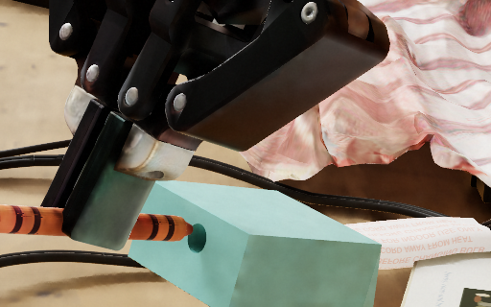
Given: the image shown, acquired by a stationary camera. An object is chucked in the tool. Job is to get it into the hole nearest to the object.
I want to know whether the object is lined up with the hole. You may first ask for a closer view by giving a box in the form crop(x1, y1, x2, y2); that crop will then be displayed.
crop(130, 170, 260, 300)
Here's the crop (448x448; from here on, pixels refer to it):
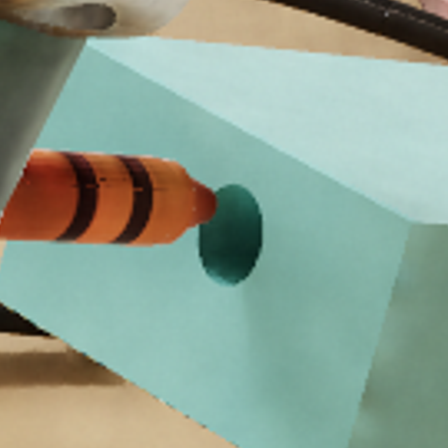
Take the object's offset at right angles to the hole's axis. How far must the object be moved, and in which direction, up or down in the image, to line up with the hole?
2.6 mm down
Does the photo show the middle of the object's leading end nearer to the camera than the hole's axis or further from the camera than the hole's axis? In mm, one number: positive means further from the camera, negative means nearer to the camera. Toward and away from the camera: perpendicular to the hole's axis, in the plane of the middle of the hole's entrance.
1.1
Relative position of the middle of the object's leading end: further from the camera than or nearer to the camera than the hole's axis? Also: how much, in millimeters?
1.1 mm further
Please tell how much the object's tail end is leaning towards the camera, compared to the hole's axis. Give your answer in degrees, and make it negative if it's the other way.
3
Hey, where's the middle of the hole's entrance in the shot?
(230, 235)
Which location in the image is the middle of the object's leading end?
(207, 204)
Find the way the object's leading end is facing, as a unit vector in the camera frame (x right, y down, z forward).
[0.70, 0.07, 0.71]
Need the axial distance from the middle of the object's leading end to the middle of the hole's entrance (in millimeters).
2.0
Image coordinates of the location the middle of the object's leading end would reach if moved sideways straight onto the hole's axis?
(213, 234)
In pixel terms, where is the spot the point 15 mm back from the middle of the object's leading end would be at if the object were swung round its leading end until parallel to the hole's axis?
(76, 194)
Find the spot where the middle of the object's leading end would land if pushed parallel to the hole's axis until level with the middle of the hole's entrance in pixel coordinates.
(224, 205)
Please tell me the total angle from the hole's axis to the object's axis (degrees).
4
